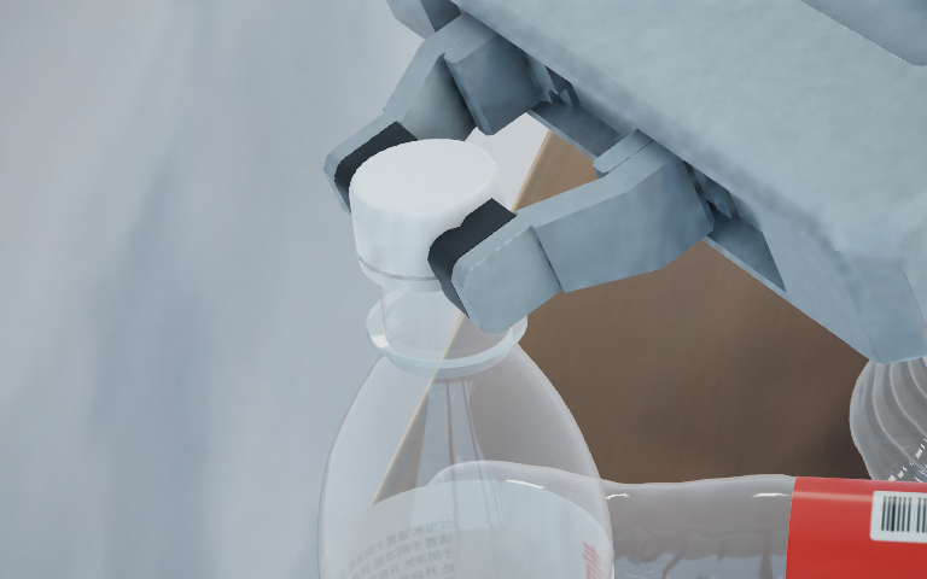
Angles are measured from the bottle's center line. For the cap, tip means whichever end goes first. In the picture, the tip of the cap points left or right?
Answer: right
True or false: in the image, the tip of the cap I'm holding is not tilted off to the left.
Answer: True
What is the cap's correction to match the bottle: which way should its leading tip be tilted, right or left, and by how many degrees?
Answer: Left, 3 degrees
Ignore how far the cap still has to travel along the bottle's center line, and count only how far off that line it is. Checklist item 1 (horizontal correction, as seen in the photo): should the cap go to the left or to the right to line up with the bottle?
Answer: Right
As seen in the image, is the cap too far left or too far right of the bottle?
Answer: Too far left
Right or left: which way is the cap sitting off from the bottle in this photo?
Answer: left
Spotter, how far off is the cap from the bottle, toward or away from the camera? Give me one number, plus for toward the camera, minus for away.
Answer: -2.1 mm
